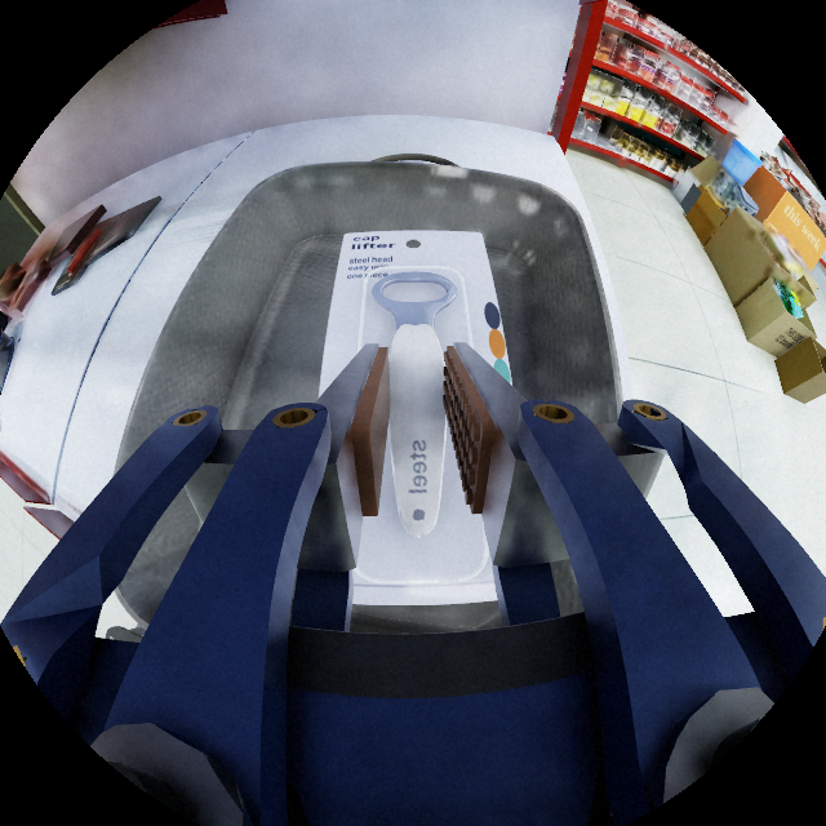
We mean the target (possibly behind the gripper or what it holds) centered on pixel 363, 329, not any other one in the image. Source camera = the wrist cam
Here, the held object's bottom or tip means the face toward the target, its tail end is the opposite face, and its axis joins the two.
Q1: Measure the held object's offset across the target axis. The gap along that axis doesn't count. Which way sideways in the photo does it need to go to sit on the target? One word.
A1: left
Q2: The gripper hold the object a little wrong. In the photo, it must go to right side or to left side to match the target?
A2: Left side
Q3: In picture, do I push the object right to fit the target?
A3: No
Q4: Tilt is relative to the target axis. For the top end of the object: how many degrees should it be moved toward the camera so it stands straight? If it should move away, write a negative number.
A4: +2°
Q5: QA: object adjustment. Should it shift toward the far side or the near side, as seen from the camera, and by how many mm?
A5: Far side, 26.6 mm
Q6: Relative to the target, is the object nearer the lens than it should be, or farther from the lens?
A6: Nearer
